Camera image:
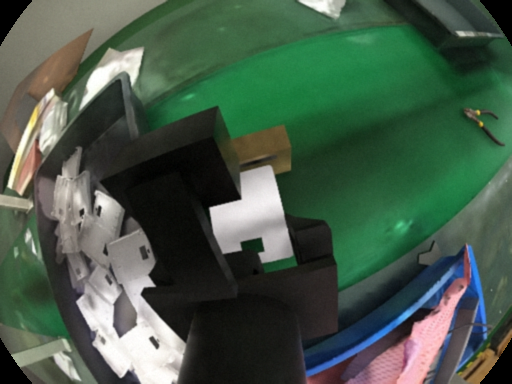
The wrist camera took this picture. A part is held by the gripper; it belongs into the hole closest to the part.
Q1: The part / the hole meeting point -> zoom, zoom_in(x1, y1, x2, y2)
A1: zoom_in(160, 140, 330, 310)
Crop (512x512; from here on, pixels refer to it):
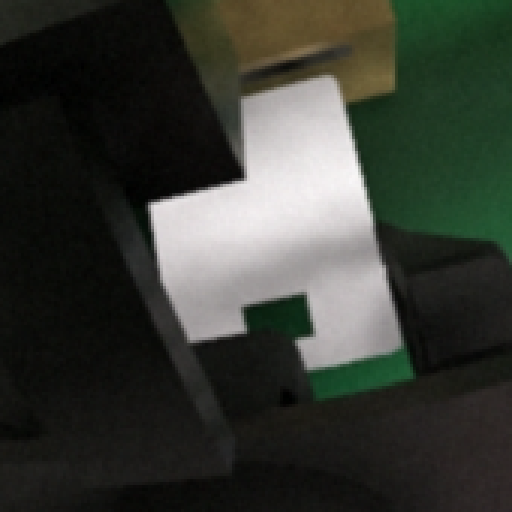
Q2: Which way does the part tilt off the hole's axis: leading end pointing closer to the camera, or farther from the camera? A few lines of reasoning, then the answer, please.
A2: If it were straight, the part would be seen about 74° from end-on
It's seen about 67° from end-on
Its back end leans 74 - 67 = 7° closer to the camera, so its leading end points farther from the camera
So: farther
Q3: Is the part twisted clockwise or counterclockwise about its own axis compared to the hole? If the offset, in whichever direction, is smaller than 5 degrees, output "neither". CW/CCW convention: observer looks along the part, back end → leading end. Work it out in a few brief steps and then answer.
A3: Across its leading end, its midline runs from (144, 130) to (334, 78)
Matched to the hole, that would run from (144, 130) to (334, 78)
So it's rolled about 0°
So: neither
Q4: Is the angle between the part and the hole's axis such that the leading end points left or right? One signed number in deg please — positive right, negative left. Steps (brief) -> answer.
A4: Leading end at (236, 104)
50 mm back along its center line: (266, 254)
If it were straight, that would be at (271, 255)
The difference has a component of 4.3 px left
At about 3.24 px/mm, that's 4.3 / 3.24 = 1.3 mm
Its back end leans asin(1.3 / 50) = 1° that way, so its leading end points right
So: 1
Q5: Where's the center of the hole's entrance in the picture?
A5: (233, 82)
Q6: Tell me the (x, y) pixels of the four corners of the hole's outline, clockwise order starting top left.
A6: (132, 106), (333, 49), (335, 59), (145, 113)
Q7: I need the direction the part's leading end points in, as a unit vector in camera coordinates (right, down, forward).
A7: [-0.20, -0.93, 0.30]
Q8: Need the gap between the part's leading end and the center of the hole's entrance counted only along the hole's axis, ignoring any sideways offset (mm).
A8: 7.9
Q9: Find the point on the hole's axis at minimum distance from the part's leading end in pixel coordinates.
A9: (238, 104)
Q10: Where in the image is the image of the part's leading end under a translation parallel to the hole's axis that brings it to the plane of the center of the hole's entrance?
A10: (231, 82)
